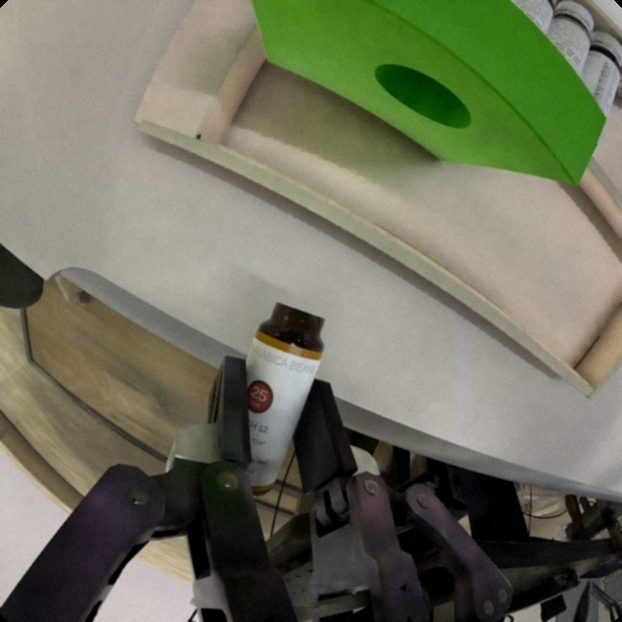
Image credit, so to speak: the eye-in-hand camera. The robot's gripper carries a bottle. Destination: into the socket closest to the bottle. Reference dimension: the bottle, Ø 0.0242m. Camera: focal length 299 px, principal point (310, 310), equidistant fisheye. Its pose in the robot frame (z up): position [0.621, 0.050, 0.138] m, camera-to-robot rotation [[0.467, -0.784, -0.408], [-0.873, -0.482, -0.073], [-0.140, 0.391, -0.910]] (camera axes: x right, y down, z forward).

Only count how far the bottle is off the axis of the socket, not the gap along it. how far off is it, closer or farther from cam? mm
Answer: farther, 10.7 mm
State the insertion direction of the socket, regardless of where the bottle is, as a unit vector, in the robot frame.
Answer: [1.00, 0.00, 0.00]
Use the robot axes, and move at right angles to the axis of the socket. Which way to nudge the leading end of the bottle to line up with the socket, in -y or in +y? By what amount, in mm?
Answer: +y, 1.3 mm
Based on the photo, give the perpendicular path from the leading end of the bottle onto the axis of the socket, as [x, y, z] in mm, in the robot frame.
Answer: [0.0, 1.3, 10.6]
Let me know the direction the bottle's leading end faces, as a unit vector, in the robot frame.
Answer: [0.89, 0.16, -0.42]
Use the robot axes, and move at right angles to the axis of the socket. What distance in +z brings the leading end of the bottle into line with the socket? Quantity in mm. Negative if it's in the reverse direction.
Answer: 10.6
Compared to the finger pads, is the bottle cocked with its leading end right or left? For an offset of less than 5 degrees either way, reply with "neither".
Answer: neither
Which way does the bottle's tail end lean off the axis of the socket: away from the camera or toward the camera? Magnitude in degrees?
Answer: toward, 25 degrees
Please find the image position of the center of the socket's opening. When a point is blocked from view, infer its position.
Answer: (422, 97)
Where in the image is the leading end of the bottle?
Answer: (300, 310)
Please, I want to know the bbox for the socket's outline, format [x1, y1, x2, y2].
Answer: [374, 64, 471, 128]
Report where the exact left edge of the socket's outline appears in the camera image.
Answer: (374, 72)
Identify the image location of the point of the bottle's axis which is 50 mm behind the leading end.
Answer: (256, 438)
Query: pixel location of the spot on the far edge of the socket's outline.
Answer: (414, 111)
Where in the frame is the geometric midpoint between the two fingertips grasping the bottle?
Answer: (271, 388)
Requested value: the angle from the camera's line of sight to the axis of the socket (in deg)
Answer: 68 degrees
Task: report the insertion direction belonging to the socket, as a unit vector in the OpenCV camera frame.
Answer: [0.47, -0.78, -0.41]
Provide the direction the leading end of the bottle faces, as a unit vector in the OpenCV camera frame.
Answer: [0.33, -0.94, 0.01]
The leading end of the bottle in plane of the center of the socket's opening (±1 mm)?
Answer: no
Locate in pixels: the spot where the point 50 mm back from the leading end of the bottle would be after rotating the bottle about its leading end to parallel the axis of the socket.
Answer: (248, 401)
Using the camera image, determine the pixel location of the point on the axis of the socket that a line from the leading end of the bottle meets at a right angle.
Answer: (291, 321)
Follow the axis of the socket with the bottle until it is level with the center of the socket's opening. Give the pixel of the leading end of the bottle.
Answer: (418, 109)
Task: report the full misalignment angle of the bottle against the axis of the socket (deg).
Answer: 27 degrees
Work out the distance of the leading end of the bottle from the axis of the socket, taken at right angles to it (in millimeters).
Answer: 10.7 mm
